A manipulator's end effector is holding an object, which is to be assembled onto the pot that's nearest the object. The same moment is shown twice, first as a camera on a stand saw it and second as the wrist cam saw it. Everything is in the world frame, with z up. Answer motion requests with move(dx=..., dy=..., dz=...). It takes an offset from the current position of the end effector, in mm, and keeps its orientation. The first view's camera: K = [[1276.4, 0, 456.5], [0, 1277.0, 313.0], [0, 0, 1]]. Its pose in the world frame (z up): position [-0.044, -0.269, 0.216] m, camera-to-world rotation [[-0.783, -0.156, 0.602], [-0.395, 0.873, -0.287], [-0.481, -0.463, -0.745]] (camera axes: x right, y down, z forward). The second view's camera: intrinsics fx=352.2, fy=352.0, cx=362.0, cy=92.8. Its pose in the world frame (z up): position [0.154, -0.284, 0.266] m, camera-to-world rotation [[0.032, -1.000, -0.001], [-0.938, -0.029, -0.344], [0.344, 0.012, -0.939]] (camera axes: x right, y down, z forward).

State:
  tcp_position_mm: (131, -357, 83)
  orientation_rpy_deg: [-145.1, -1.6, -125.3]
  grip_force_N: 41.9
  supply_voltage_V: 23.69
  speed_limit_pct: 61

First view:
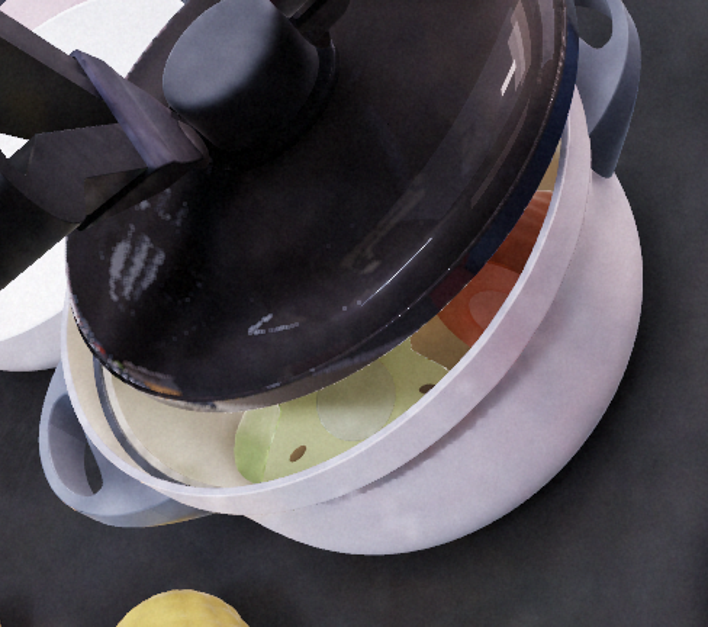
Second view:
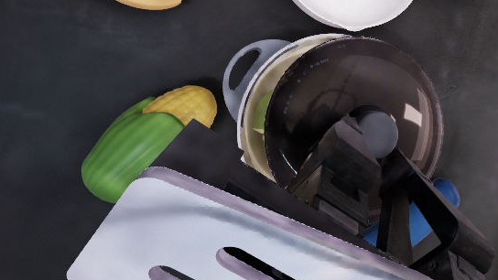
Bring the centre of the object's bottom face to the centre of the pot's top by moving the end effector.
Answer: move(dx=1, dy=13, dz=-4)

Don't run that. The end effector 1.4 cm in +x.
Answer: move(dx=14, dy=0, dz=0)
